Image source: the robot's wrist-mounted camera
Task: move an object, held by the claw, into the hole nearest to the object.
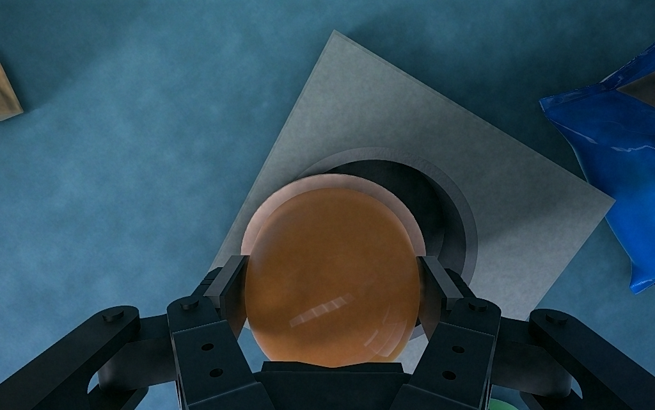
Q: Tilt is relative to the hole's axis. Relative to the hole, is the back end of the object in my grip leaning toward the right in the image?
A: No

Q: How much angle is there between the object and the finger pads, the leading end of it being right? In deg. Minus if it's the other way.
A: 1

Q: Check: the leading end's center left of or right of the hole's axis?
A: Left

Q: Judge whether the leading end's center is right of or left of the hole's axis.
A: Left

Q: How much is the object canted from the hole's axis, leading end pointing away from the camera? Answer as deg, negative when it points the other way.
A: -4

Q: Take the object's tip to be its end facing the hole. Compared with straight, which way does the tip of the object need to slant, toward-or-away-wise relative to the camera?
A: Away from the camera

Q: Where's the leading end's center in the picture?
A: (332, 263)

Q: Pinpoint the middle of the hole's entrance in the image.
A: (371, 254)

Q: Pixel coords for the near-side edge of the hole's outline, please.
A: (357, 160)

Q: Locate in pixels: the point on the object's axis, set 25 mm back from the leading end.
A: (332, 293)

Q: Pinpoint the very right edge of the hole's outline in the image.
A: (465, 239)

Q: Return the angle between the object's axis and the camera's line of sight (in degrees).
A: 27

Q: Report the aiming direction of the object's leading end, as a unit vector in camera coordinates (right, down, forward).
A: [0.03, -0.31, 0.95]

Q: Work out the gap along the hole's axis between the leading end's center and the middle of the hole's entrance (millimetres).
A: 5

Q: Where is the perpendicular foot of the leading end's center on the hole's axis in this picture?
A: (372, 258)

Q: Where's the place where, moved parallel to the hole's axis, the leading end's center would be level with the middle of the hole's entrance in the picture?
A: (332, 259)

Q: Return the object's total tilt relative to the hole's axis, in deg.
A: 5
